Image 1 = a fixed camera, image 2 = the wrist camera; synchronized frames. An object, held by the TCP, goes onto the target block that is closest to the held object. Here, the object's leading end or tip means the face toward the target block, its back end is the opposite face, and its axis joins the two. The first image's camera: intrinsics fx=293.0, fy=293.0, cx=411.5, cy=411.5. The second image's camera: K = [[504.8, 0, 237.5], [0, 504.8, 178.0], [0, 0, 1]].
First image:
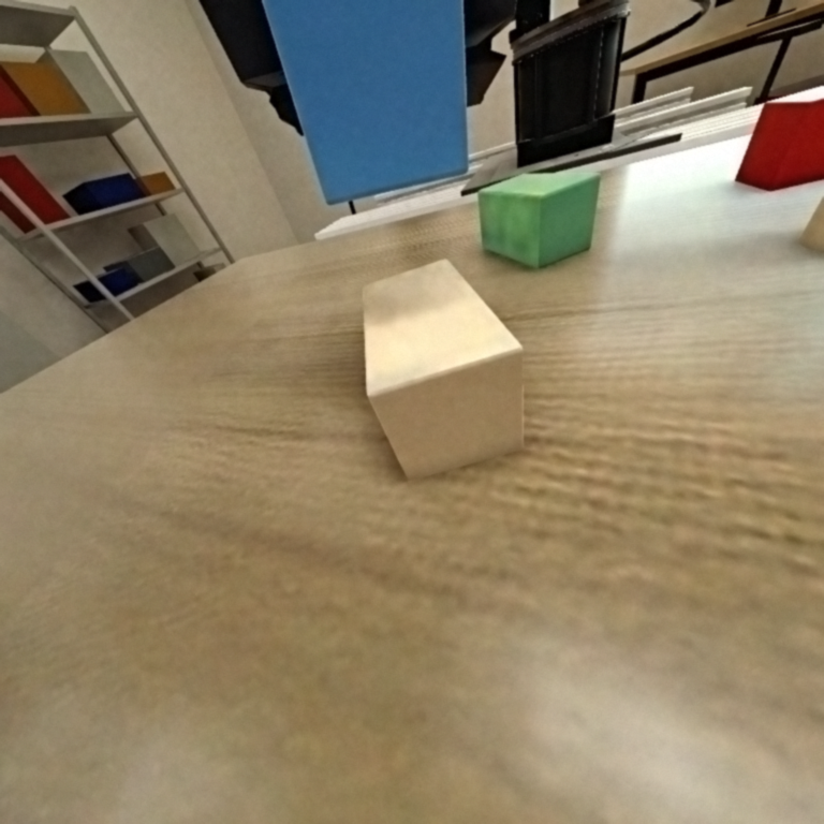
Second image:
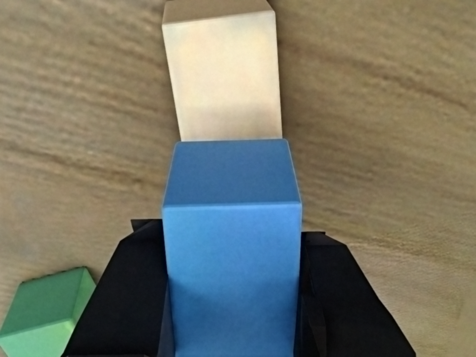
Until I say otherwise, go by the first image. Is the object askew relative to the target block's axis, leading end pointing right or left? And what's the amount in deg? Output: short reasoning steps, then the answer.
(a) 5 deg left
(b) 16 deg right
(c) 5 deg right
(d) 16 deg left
Leading end at (392, 177)
20 mm back along its center line: (371, 55)
If it were straight, that would be at (363, 58)
The difference has a component of 7.9 px right
At about 4.92 px/mm, that's 7.9 / 4.92 = 1.6 mm
Its back end leans asin(1.6 / 20) = 5° that way, so its leading end points left
So: a
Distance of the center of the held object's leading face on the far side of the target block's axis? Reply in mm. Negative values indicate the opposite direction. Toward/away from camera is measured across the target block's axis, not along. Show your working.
The first image: leading end at (392, 177), target block at (417, 305)
The second image: leading end at (235, 237), target block at (230, 123)
Let g be the gap along the axis, d the offset away from the first image's camera, and s the offset to the right in the first image
s ≈ 1.6 mm
In the first image it looks 31.2 mm out along the axis: 0.92 g + 0.39 d = 31.2
In the second image it looks 29.6 mm out along the axis: 0.41 g + 0.9 d - 0.13 s = 29.6
Solving: g = 24.6 mm, d = 21.9 mm
So: +21.9
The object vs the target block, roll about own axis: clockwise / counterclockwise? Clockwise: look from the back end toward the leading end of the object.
Clockwise
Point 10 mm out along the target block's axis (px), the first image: (407, 265)
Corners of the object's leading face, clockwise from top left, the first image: (317, 209), (350, 179), (435, 159), (470, 173)
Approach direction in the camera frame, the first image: [0.25, 0.70, 0.66]
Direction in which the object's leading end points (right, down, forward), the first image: [0.18, 0.72, 0.67]
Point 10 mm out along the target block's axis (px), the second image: (233, 139)
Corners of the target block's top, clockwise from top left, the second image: (159, 23), (276, 9), (287, 204), (193, 217)
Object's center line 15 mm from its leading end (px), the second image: (235, 274)
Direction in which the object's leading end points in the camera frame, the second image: [-0.01, -0.50, 0.87]
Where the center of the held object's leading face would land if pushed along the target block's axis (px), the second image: (228, 189)
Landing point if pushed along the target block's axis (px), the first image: (416, 276)
